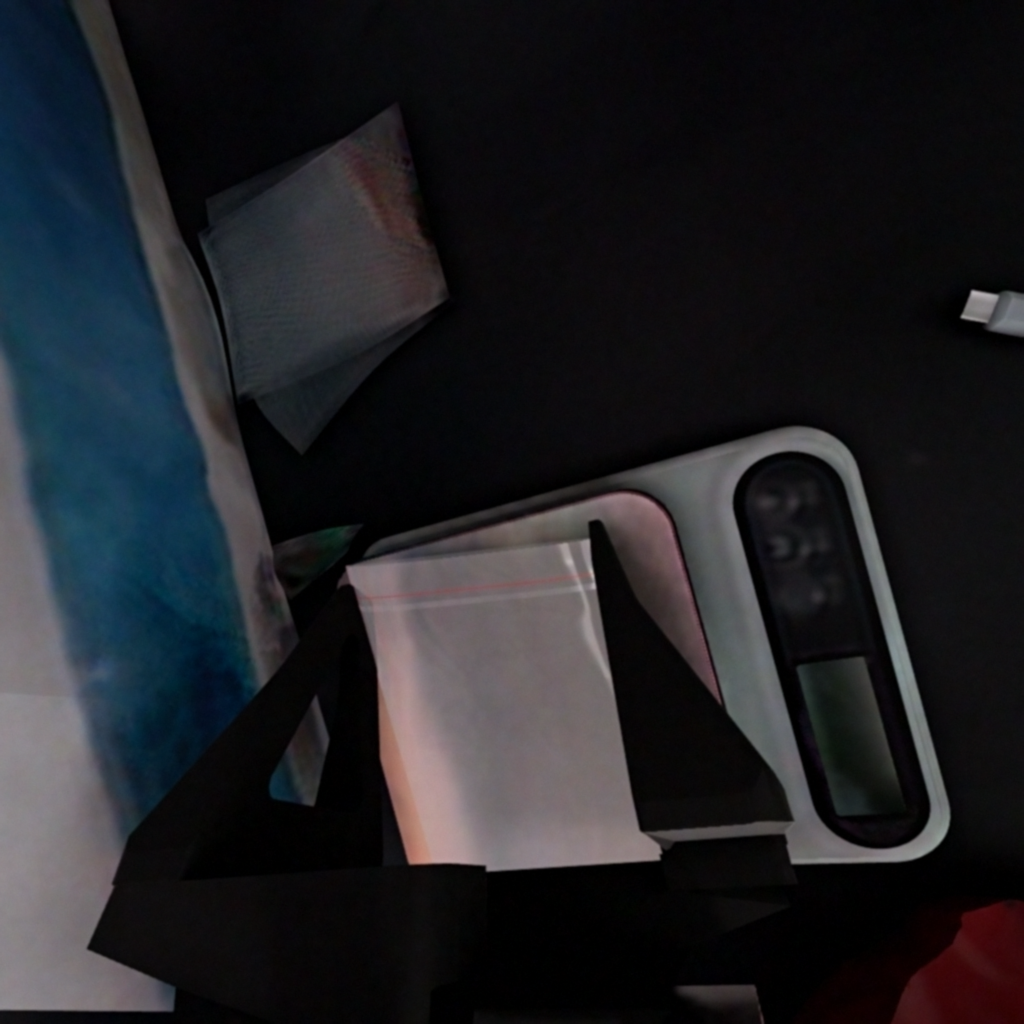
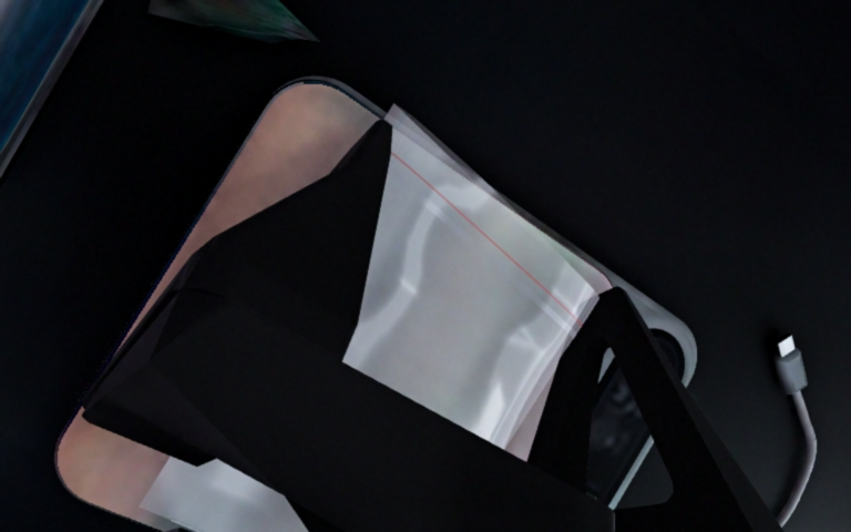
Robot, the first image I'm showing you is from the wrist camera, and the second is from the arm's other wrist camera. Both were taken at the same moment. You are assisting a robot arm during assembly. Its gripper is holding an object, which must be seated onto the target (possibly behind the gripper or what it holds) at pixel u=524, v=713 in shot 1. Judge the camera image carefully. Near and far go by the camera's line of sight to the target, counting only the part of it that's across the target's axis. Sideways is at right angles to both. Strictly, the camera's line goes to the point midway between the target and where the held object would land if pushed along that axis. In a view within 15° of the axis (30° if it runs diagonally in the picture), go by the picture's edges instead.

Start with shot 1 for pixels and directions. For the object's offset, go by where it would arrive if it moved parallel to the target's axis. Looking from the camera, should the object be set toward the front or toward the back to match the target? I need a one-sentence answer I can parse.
It should be set toward the back.
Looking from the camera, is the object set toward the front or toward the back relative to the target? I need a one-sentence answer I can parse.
It is set toward the front.
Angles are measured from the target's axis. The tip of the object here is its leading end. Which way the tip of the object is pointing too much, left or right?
It points too much to the left.
